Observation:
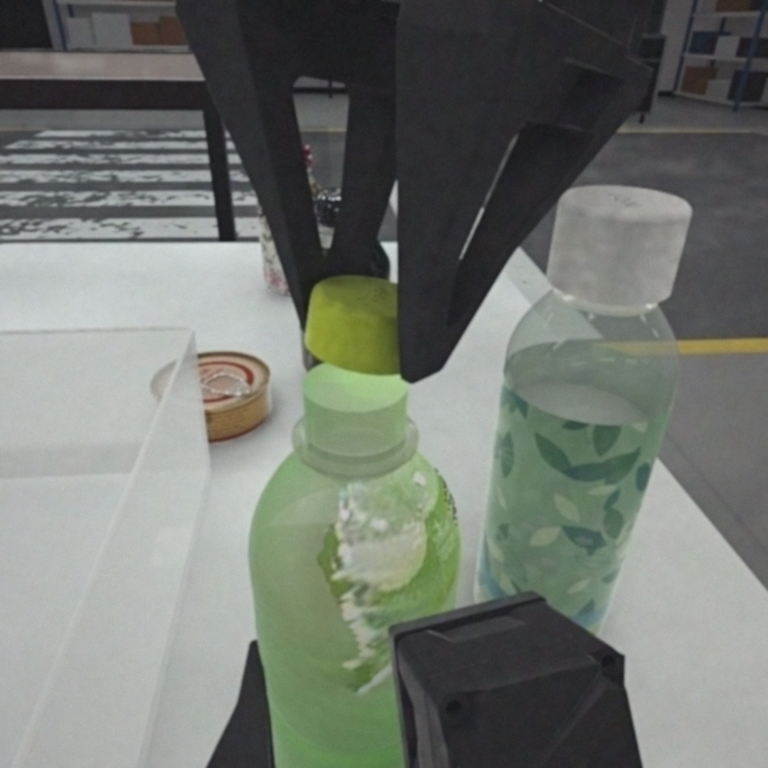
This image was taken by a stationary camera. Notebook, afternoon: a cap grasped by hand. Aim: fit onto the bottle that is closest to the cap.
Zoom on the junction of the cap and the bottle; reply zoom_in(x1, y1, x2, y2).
zoom_in(240, 190, 490, 440)
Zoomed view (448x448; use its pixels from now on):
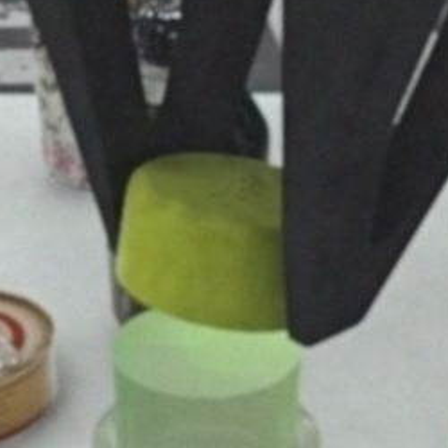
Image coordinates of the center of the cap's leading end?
(224, 281)
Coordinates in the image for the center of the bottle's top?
(206, 345)
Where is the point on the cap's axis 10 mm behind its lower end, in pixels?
(236, 214)
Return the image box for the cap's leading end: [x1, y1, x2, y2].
[116, 238, 330, 332]
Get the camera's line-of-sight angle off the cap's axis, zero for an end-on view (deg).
66°
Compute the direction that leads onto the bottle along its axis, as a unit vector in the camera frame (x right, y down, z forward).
[-0.02, 0.86, 0.51]
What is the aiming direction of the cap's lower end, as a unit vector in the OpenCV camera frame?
[-0.17, 0.87, 0.45]
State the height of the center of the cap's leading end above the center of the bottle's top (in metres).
0.006 m
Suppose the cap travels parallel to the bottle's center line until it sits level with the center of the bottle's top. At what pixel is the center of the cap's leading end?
(224, 316)
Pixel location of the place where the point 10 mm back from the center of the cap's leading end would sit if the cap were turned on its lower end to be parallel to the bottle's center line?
(224, 215)
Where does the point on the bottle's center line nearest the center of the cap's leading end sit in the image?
(206, 308)
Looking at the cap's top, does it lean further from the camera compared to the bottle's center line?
yes
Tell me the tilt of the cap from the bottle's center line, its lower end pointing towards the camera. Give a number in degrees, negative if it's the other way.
3
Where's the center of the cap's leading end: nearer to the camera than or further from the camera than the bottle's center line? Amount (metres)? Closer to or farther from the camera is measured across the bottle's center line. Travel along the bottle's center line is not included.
further, 0.008 m
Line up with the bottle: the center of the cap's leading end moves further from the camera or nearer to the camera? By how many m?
nearer, 0.008 m
